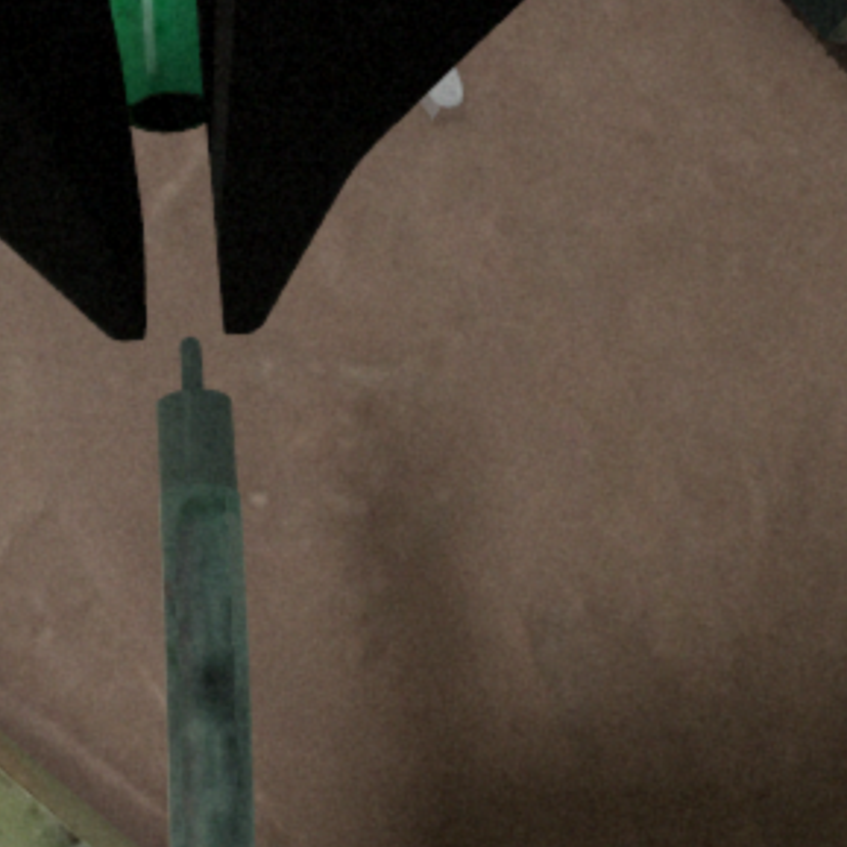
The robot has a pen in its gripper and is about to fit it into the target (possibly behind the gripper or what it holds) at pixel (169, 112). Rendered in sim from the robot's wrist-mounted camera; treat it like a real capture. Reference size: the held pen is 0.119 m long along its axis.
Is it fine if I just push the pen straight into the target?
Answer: Not yet. Tilt the pen's rear end 11° away from the camera, pivoting on its leading end. Shift the pen 7.5 mm toward the camera. Then guide it straight in.

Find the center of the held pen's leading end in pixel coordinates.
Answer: [189, 337]

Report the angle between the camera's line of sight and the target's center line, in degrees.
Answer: 61°

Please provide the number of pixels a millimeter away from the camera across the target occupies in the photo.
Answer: 4.9

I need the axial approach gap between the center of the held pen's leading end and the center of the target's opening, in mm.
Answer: 21.0 mm

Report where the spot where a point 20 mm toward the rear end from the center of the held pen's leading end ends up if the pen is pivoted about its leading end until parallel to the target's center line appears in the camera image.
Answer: [201, 541]

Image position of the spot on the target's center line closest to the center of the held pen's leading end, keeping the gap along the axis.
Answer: [185, 314]

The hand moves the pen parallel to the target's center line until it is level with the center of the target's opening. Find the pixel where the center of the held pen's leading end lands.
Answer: [175, 147]
